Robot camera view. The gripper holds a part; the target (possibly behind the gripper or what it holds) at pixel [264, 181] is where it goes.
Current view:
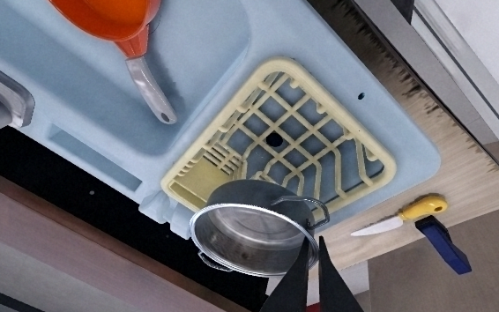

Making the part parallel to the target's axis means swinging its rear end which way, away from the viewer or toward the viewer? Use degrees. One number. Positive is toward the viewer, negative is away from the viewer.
3
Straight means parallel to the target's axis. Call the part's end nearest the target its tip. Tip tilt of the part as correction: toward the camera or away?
As correction, the tip should be tilted 3° away from the camera.
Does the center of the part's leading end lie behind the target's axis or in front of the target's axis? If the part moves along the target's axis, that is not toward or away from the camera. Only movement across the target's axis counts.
behind
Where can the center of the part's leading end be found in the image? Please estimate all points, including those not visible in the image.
[261, 213]
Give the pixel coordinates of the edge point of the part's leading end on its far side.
[253, 239]
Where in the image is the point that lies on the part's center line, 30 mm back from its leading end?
[252, 245]
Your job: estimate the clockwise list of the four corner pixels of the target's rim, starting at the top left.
[278, 61], [395, 174], [256, 249], [162, 187]
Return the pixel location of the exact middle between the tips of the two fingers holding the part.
[314, 241]
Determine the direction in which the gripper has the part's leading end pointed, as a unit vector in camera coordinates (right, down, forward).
[0.17, -0.64, 0.75]
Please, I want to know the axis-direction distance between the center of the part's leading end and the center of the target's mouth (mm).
20 mm
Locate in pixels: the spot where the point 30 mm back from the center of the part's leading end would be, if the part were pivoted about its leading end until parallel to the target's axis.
[252, 244]
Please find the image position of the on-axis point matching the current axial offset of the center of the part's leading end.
[258, 198]
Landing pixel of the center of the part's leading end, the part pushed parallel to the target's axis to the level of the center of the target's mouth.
[266, 196]
